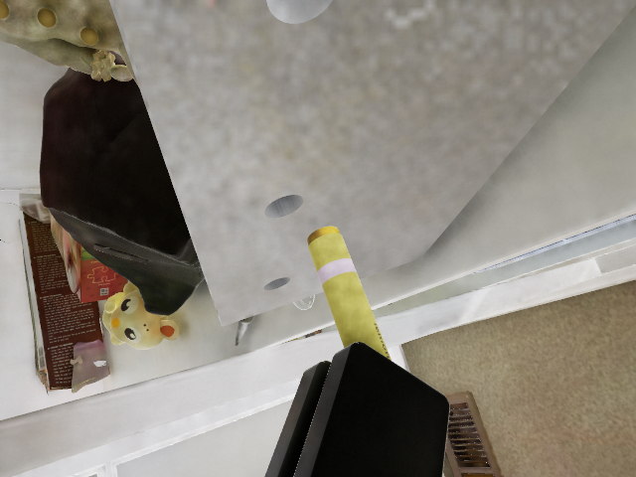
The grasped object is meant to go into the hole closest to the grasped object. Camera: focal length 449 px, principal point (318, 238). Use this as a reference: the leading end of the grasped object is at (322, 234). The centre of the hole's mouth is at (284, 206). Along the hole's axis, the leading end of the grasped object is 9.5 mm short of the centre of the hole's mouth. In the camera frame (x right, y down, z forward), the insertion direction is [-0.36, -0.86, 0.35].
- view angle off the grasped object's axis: 67 deg
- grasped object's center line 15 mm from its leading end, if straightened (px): (348, 296)
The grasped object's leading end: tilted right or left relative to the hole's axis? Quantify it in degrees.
2 deg right
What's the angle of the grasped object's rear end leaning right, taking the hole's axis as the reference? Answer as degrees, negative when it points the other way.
-2
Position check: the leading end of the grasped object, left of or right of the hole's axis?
right
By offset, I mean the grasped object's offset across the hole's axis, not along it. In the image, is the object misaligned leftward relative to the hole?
No
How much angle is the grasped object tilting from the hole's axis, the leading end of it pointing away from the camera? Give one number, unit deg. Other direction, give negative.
+2
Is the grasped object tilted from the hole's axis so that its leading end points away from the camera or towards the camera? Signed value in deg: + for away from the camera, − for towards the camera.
+2
